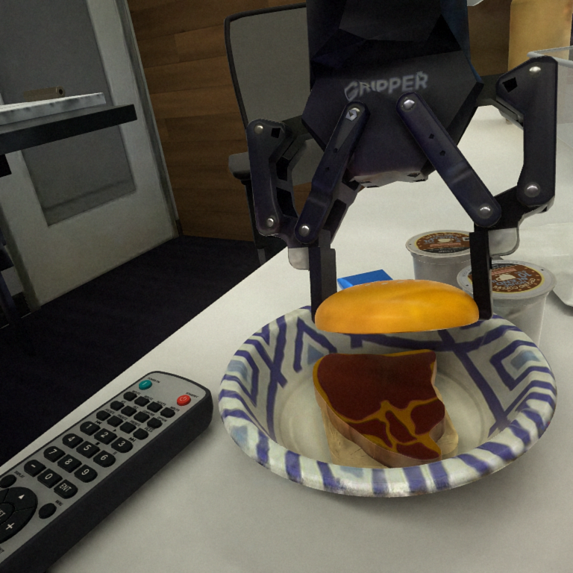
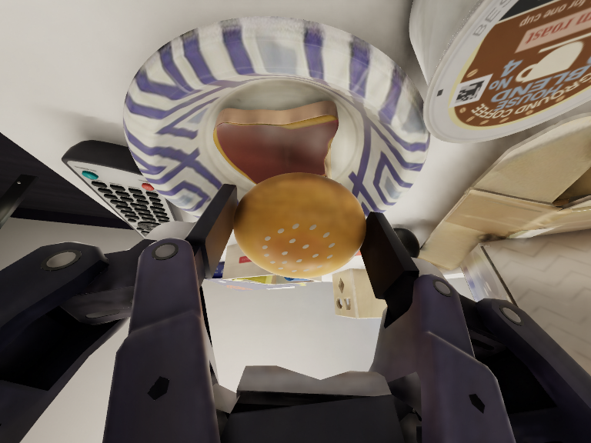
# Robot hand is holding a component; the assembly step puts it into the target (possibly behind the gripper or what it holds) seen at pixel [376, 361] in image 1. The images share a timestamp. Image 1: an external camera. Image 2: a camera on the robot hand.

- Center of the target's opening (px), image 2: (283, 199)
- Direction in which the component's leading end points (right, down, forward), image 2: [0.02, -0.67, 0.75]
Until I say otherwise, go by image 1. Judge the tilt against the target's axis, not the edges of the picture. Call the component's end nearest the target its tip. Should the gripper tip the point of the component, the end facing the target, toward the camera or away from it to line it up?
Away from it
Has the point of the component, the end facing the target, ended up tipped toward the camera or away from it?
Toward the camera
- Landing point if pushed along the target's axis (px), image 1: (396, 361)
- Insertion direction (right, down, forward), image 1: [0.14, 0.90, 0.42]
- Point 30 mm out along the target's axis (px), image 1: (372, 304)
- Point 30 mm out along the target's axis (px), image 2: (282, 246)
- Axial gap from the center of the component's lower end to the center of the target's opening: 0.0200 m
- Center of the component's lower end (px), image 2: (299, 229)
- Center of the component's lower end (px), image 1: (394, 324)
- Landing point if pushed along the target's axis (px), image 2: (298, 199)
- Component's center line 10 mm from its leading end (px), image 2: (299, 242)
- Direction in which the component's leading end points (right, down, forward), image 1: [0.07, 1.00, 0.03]
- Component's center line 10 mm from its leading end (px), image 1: (393, 301)
